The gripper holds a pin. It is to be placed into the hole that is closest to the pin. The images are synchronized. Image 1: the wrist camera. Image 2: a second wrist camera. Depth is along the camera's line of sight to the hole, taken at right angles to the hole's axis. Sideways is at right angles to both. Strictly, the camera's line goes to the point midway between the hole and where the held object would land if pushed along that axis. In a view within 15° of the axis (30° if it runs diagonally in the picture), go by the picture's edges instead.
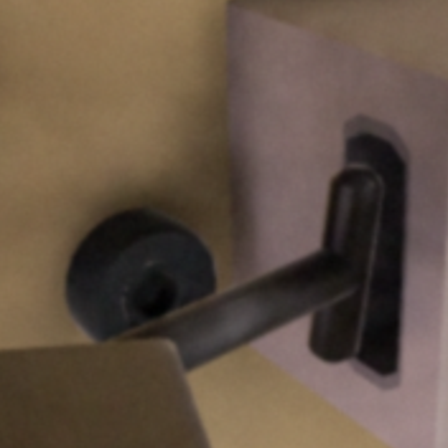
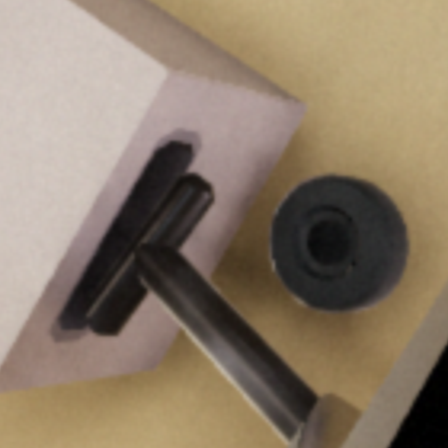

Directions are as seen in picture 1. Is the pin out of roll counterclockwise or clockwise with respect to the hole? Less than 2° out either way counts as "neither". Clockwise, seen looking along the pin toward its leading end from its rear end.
Clockwise

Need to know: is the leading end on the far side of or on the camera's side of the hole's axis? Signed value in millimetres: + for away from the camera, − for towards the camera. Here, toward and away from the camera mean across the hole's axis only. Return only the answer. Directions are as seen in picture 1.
+0.4

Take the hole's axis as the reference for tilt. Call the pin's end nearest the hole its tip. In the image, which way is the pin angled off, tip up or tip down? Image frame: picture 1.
Tip up

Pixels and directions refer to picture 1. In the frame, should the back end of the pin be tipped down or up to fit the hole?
up

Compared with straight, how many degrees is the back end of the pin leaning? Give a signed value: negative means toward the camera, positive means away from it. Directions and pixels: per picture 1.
-14°
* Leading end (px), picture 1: x=360, y=260
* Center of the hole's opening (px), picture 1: x=372, y=256
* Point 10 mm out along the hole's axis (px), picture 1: x=282, y=281
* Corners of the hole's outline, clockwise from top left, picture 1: x=345, y=122, x=407, y=149, x=398, y=386, x=341, y=349
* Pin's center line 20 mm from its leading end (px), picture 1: x=211, y=328
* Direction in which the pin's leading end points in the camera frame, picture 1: [0.70, -0.32, 0.65]
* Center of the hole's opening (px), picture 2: x=127, y=236
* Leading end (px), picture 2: x=137, y=241
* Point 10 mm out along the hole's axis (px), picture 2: x=196, y=292
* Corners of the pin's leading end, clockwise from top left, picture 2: x=178, y=160, x=202, y=172, x=96, y=320, x=70, y=311
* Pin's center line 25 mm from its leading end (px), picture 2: x=282, y=396
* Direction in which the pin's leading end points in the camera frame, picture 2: [-0.55, -0.40, 0.74]
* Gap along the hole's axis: 1.1 mm
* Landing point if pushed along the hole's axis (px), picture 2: x=129, y=235
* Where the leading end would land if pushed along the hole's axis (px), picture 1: x=370, y=257

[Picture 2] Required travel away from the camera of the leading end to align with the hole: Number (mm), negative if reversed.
-0.3

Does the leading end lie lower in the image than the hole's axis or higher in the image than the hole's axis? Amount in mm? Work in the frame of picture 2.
Higher, 0.3 mm

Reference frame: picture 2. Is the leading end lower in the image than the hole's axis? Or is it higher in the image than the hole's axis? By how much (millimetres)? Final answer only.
Higher, 0.3 mm
